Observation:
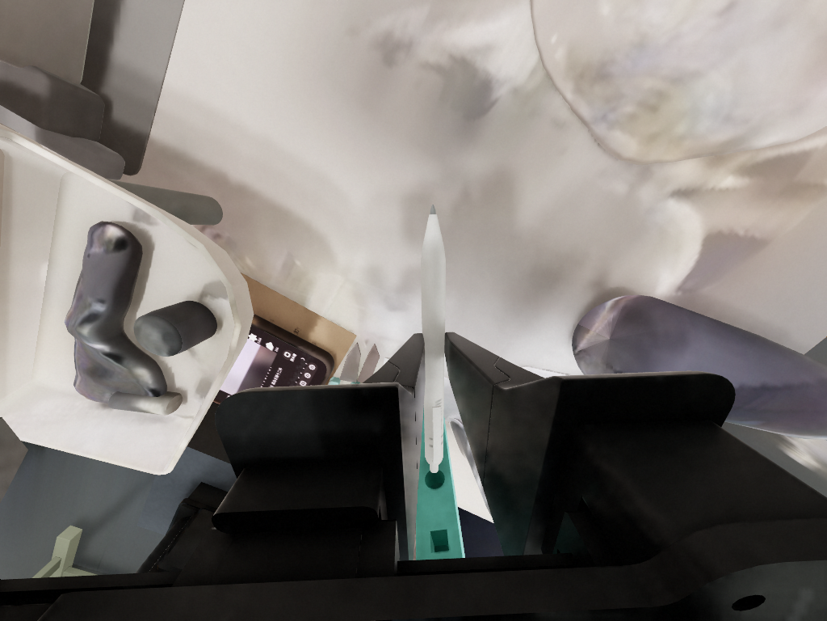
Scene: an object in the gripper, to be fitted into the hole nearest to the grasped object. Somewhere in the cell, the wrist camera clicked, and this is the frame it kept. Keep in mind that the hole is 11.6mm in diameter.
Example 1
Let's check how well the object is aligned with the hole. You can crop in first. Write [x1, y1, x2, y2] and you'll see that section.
[380, 410, 480, 510]
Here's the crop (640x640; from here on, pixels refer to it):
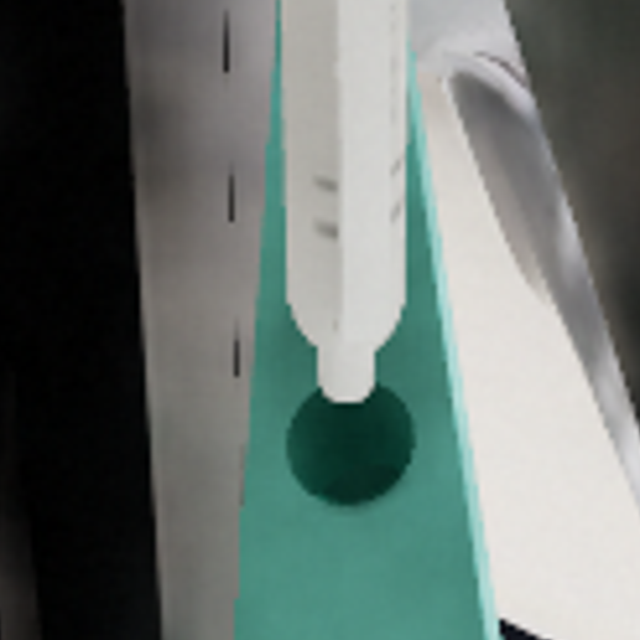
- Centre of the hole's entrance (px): (350, 439)
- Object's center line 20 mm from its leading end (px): (344, 214)
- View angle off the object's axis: 37°
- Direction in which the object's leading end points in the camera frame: [0.03, 0.94, 0.34]
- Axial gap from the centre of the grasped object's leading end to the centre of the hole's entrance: 4.7 mm
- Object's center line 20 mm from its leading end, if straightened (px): (304, 214)
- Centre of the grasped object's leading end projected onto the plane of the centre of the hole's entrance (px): (354, 419)
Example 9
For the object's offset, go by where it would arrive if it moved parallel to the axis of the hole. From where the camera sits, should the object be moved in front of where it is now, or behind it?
in front
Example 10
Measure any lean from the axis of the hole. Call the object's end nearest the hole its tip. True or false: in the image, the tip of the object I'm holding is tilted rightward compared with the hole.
False
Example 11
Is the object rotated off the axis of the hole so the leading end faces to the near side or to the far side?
Far side
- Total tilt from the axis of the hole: 10°
